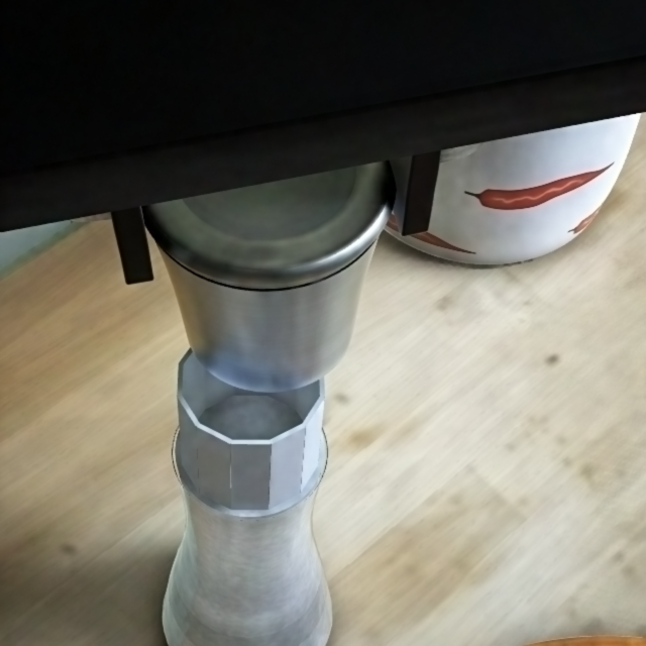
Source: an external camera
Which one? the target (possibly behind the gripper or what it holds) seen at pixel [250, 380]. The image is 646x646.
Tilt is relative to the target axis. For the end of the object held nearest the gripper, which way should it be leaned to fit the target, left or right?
right
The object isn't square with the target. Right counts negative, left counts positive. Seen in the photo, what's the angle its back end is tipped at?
2°
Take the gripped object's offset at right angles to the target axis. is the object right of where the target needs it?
yes
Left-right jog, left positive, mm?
5.1 mm
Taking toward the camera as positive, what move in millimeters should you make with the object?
16.3 mm
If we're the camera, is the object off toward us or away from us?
away from us
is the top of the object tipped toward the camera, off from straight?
no
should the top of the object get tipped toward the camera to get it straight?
yes
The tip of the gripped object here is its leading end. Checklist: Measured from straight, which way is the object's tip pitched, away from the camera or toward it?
The tip is pitched 2° toward the camera.
